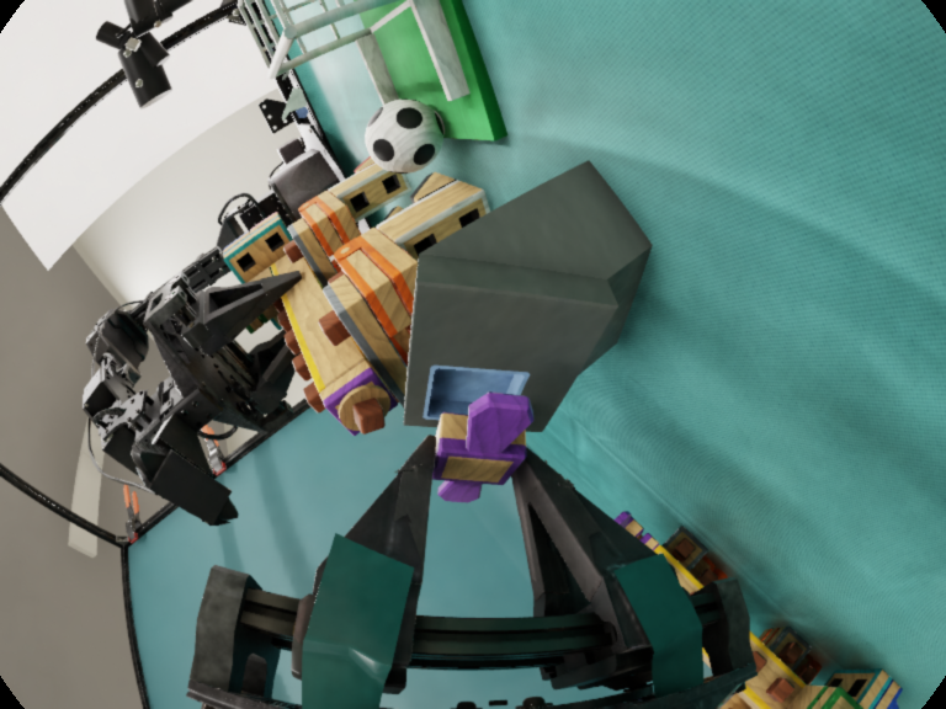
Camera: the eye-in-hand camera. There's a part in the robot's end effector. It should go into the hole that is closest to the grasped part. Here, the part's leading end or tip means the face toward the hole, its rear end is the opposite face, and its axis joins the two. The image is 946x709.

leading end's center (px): [475, 433]
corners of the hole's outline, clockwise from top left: [435, 368], [525, 375], [503, 421], [427, 417]
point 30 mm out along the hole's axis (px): [476, 465]
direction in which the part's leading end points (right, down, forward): [0.02, -0.79, 0.61]
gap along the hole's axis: 13.1 mm
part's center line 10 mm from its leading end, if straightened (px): [477, 456]
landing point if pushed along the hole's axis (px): [474, 406]

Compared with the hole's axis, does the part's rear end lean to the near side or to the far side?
far side

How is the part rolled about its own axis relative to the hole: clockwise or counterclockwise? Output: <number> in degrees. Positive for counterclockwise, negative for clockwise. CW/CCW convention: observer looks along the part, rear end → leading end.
-0.5

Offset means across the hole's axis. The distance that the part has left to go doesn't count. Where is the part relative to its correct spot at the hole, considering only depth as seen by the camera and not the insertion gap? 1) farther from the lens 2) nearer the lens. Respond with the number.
1

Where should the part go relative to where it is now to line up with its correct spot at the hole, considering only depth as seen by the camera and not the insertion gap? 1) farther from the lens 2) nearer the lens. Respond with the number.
2

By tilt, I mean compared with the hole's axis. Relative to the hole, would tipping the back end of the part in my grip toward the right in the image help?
Yes

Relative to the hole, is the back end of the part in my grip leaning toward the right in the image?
No

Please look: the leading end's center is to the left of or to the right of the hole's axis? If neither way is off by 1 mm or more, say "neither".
neither
